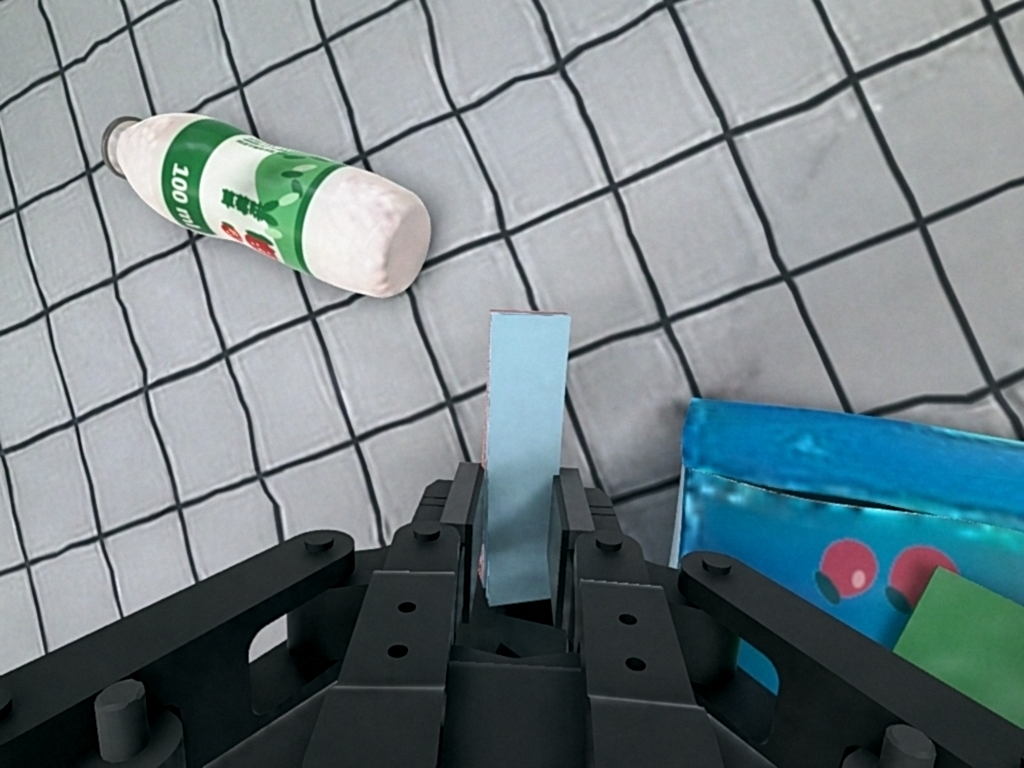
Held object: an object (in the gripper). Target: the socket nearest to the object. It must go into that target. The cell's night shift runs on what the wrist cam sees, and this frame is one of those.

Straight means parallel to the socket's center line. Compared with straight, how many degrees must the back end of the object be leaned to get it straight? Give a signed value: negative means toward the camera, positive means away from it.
+12°
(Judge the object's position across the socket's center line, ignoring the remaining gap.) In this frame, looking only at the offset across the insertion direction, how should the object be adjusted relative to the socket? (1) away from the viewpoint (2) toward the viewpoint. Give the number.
2
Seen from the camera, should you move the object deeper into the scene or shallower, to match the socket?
Shallower
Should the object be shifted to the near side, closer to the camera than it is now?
Yes
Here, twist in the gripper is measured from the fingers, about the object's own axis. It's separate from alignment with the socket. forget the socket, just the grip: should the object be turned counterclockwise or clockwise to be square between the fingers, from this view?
clockwise
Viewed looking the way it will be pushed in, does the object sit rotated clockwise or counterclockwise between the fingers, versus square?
counterclockwise
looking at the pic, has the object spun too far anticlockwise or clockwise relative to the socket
anticlockwise
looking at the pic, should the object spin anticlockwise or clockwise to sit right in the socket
clockwise
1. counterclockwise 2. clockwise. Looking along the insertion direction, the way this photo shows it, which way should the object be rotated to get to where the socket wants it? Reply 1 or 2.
2
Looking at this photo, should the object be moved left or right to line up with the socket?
It should be moved right.
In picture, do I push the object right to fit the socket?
Yes
